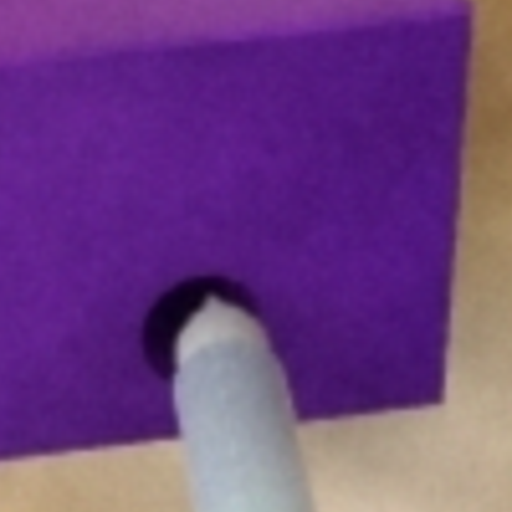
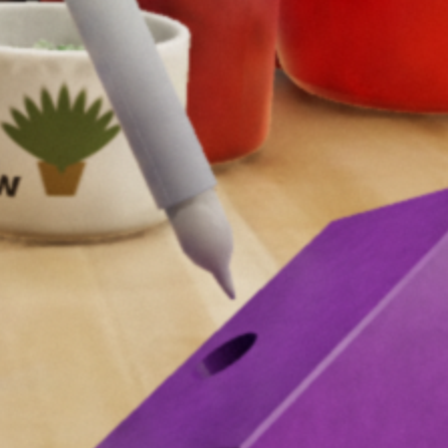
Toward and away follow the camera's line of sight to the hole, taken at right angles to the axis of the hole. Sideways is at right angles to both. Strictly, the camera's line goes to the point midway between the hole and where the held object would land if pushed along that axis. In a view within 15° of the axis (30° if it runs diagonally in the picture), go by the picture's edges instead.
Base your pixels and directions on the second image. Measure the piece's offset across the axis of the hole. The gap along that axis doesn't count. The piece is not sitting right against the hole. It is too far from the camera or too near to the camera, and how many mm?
Too near to the camera, by 5 mm.
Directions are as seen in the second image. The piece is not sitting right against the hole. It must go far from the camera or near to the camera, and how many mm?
Far from the camera, by 5 mm.
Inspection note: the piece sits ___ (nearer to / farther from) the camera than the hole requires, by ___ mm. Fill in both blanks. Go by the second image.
Nearer to, 5 mm
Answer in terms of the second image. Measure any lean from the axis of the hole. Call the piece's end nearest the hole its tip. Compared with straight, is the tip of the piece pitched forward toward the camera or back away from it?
The tip is pitched forward toward the camera.
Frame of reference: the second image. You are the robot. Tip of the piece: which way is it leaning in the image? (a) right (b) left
b
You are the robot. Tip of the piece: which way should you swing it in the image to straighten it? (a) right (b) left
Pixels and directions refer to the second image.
a
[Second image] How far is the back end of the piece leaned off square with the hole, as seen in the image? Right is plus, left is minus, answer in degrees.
10°
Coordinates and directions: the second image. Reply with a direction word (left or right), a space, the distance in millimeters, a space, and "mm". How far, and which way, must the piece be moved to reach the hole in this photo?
left 5 mm
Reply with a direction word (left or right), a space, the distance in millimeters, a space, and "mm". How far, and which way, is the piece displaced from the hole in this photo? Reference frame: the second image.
right 5 mm
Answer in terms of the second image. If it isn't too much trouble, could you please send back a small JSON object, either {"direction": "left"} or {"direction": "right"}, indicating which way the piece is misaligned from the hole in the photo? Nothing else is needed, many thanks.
{"direction": "right"}
